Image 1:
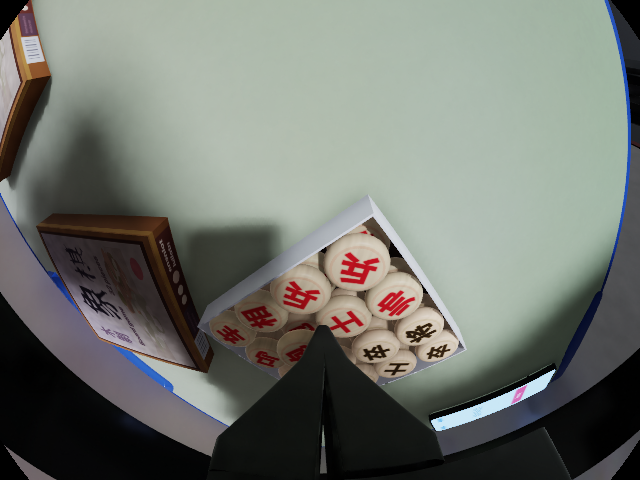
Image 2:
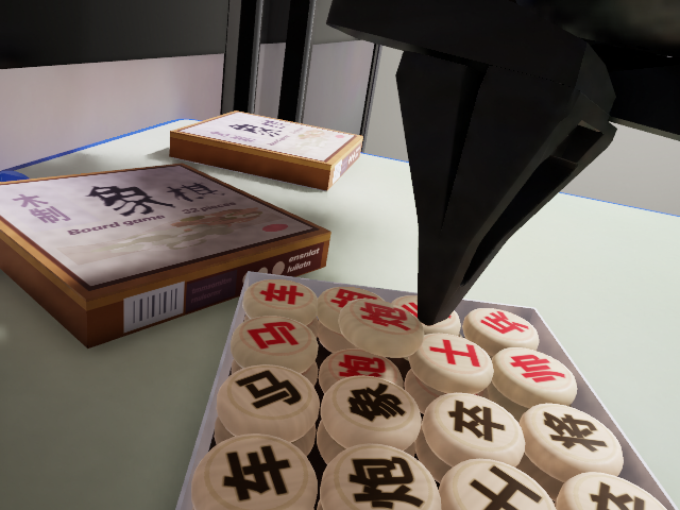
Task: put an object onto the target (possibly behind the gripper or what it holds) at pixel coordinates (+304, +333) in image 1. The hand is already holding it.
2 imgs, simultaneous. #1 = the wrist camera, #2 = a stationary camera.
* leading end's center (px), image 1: (304, 344)
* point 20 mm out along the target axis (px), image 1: (301, 364)
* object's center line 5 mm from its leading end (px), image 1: (303, 351)
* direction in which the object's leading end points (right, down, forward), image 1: [0.01, -0.45, 0.89]
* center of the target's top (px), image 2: (362, 368)
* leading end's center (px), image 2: (377, 338)
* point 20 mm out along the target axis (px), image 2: (374, 313)
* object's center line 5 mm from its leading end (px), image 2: (382, 324)
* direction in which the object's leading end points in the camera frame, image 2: [-0.23, 0.91, 0.34]
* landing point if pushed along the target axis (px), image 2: (372, 365)
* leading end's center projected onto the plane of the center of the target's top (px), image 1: (305, 329)
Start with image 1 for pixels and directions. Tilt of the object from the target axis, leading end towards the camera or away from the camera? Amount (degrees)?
away, 5 degrees
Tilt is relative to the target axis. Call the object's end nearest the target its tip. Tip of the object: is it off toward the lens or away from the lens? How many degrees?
Away from the lens, 5°
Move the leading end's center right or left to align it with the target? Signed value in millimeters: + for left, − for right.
0.4
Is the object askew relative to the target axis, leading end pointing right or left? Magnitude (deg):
left, 1 degree
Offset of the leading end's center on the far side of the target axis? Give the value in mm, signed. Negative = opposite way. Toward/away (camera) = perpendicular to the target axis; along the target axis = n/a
-3.9
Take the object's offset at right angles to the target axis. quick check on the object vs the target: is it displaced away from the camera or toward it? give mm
toward the camera, 3.9 mm
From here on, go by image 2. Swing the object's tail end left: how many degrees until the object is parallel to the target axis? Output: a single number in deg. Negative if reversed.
4
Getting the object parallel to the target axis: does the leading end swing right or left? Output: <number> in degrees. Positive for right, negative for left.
4
